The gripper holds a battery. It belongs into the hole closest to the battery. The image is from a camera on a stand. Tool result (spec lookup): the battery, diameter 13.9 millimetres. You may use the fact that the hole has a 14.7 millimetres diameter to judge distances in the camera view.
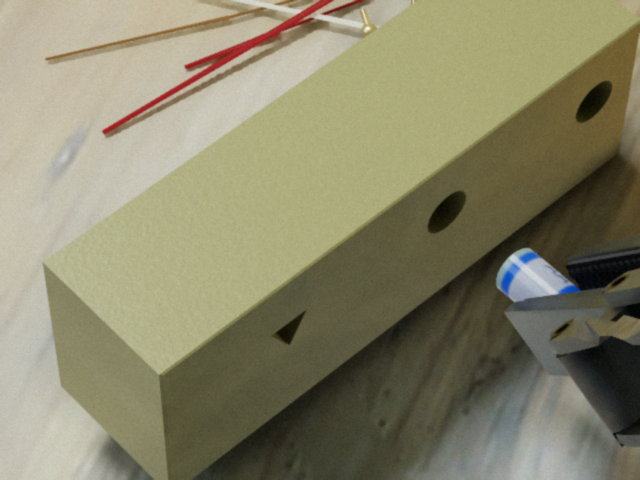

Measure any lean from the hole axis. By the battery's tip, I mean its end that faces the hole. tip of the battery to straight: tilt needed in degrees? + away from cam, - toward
-6°
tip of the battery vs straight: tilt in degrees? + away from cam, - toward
+6°
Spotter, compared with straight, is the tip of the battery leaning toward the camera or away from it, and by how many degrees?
Away from the camera, 6°
